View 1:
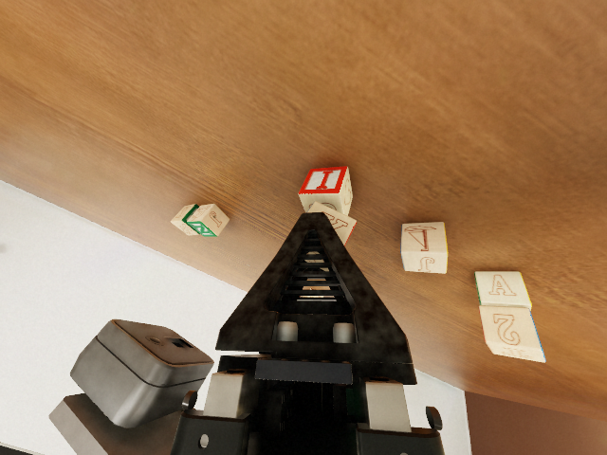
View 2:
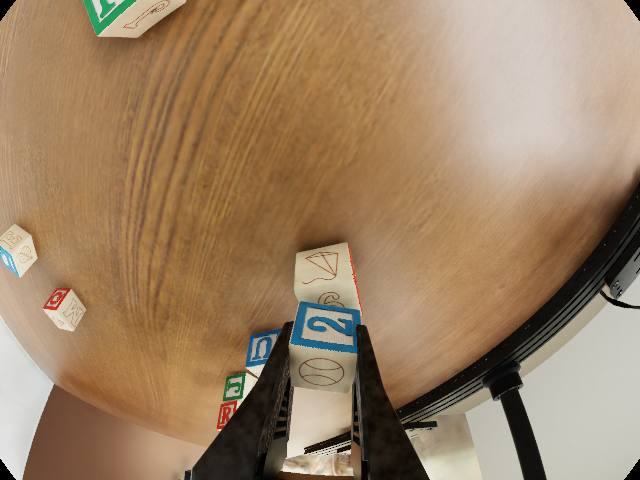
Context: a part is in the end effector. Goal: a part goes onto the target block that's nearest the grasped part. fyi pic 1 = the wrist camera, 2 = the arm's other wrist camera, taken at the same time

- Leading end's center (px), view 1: (332, 221)
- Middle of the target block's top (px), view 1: (322, 209)
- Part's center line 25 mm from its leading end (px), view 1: (315, 250)
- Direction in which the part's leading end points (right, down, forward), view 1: [0.50, -0.76, 0.42]
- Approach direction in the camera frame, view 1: [0.31, -0.76, 0.56]
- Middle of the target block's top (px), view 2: (330, 305)
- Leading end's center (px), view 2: (325, 327)
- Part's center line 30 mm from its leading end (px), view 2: (321, 372)
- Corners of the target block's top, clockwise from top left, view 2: (292, 291), (354, 279), (363, 317), (309, 326)
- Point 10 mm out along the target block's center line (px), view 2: (331, 321)
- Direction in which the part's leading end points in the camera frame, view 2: [0.07, -0.39, 0.92]
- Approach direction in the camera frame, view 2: [-0.03, -0.58, 0.81]
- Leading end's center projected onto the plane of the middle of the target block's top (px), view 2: (325, 316)
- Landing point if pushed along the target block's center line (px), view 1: (334, 214)
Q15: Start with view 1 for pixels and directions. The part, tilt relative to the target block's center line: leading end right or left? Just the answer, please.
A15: Right
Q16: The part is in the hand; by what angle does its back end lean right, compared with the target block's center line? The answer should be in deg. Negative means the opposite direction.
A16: -11.2
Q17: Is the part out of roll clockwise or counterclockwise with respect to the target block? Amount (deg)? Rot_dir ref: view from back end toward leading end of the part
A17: Clockwise, 22.1 degrees
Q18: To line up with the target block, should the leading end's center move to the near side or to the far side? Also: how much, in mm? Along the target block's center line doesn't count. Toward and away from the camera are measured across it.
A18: Near side, 0.8 mm
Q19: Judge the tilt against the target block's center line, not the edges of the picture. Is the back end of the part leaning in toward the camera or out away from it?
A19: away
